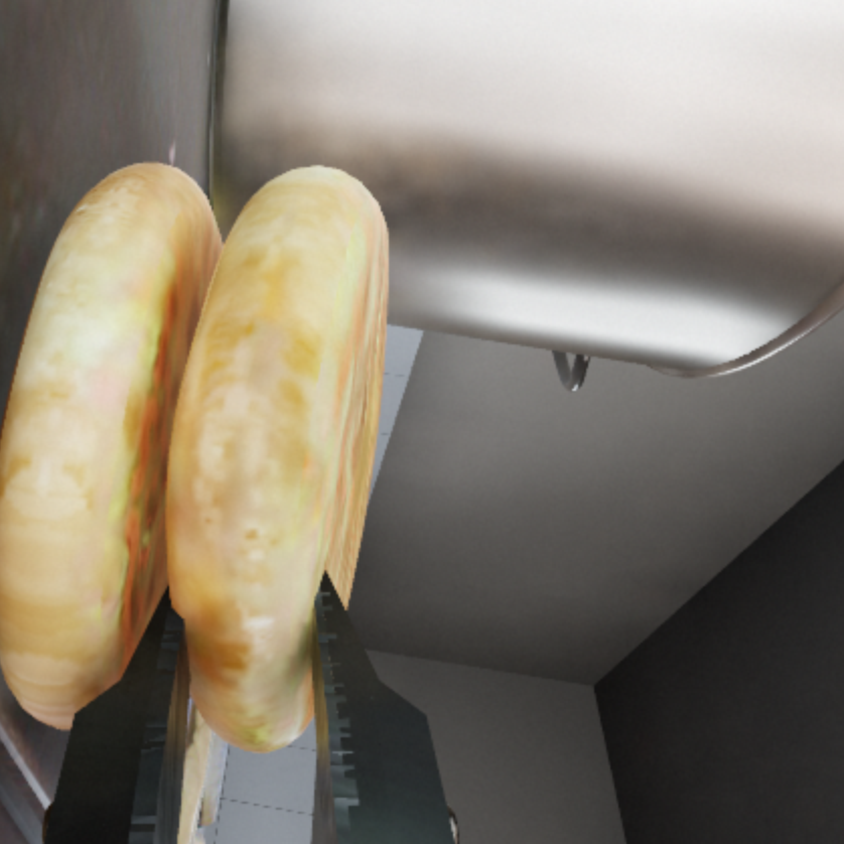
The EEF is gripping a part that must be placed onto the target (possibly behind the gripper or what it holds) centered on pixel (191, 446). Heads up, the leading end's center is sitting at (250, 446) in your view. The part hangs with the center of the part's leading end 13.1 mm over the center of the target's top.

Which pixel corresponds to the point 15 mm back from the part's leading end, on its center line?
(316, 454)
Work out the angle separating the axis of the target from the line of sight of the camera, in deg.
82
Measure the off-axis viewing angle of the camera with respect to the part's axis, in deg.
76
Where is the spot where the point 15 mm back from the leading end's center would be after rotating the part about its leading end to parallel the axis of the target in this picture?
(317, 455)
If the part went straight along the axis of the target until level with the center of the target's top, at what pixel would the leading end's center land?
(193, 437)
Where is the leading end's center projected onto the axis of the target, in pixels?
(249, 454)
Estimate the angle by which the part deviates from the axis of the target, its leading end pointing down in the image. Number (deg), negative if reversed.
1
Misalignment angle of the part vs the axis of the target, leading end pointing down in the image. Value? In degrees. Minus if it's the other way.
1
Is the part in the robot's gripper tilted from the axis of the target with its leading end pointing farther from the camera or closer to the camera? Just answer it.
Farther
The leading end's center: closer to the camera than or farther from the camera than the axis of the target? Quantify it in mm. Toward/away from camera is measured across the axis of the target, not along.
Hard to tell from this view: probably between 8.0 mm closer and 7.0 mm farther. I'd look again from closer, or from another side.
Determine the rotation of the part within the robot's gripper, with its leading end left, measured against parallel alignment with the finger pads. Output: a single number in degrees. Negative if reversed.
75
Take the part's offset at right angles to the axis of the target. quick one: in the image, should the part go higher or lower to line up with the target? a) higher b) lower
b
